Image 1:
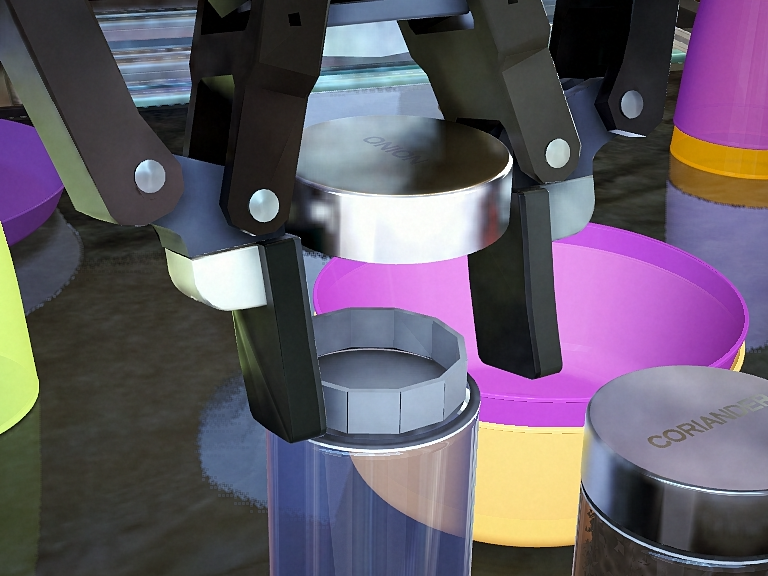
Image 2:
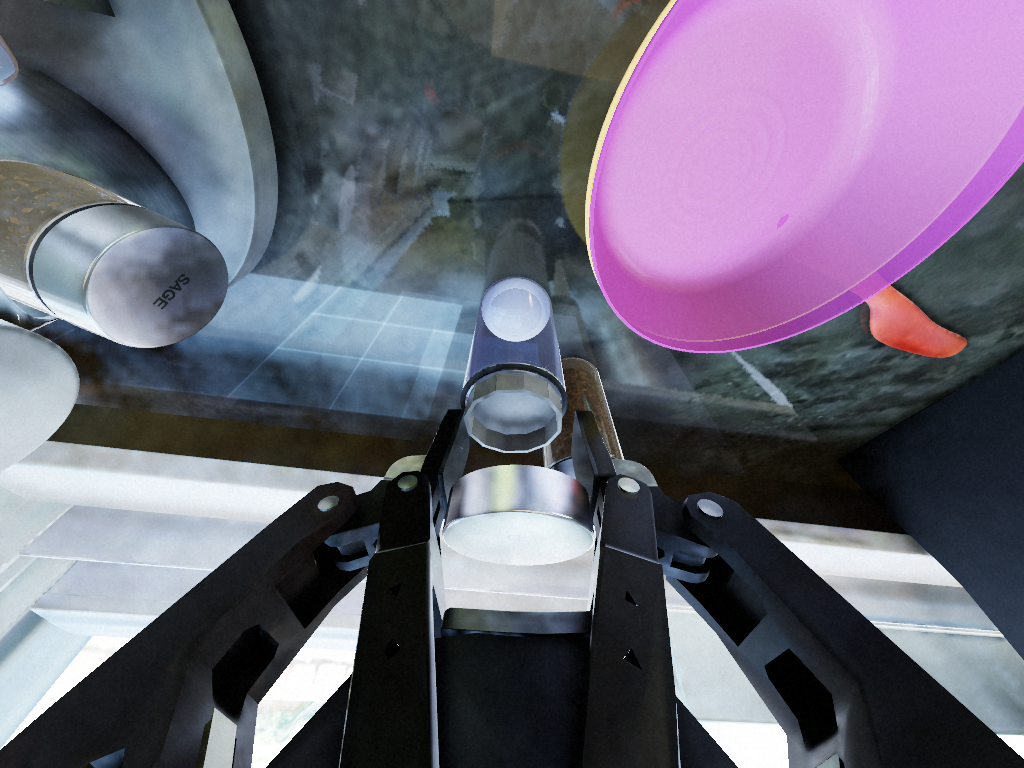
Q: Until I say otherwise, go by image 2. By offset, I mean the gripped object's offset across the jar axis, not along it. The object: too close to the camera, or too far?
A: Too far
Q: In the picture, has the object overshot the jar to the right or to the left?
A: It has overshot to the right.
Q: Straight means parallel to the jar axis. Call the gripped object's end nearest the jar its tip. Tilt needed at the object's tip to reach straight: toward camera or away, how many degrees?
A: Away, 2°
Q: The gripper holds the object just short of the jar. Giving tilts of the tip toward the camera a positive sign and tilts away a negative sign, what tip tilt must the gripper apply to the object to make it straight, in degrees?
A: -2°
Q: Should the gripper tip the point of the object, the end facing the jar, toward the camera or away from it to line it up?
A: Away from it
